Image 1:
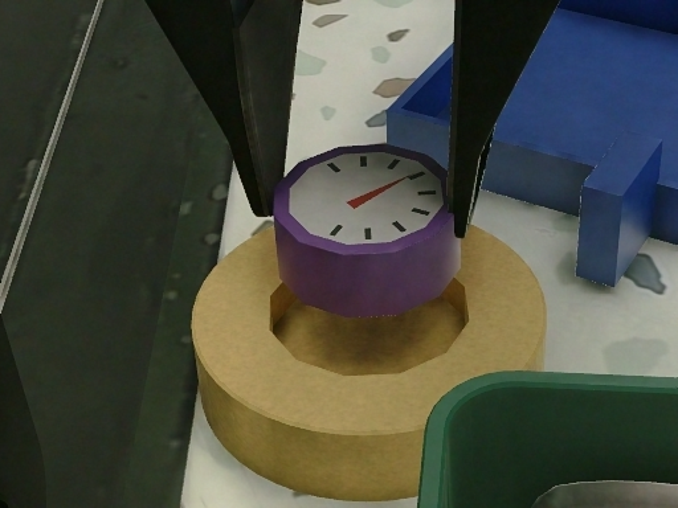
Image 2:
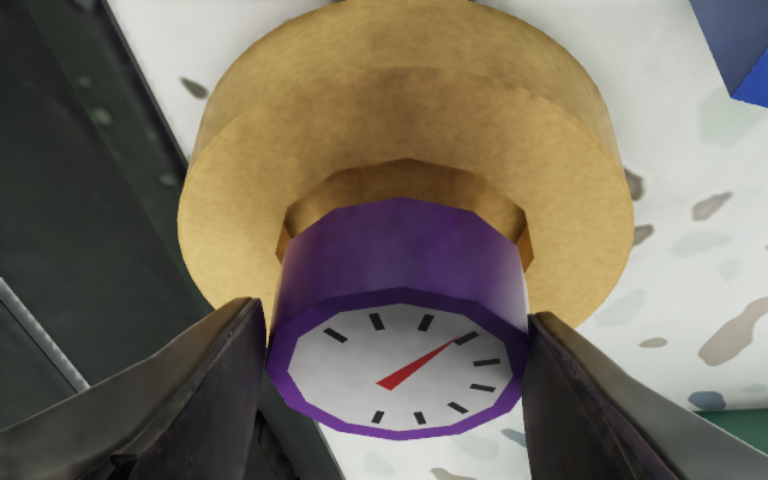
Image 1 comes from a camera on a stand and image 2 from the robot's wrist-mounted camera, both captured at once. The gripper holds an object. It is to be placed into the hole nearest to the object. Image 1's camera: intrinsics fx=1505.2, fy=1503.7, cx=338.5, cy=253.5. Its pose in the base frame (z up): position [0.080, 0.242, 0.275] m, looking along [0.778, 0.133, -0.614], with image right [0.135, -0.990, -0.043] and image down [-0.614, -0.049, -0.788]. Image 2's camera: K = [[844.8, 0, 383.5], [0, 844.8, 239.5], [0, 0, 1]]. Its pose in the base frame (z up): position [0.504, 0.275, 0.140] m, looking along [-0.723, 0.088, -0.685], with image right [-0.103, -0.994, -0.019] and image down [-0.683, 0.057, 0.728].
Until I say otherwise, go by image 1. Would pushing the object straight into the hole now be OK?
Not yet. Move the object 5.1 mm closer to the camera. Then guide it straight in.
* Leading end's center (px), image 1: (368, 259)
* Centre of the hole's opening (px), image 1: (368, 308)
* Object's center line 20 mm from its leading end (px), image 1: (365, 196)
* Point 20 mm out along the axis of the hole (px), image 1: (365, 247)
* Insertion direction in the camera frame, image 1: [0.04, 0.79, 0.61]
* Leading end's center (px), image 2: (401, 285)
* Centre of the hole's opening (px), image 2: (404, 255)
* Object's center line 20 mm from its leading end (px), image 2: (400, 373)
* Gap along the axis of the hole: 12.2 mm
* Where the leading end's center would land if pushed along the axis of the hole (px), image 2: (401, 238)
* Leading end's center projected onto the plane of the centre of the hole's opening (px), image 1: (370, 295)

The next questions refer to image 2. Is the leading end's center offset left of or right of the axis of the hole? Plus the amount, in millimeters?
Left, 0.5 mm
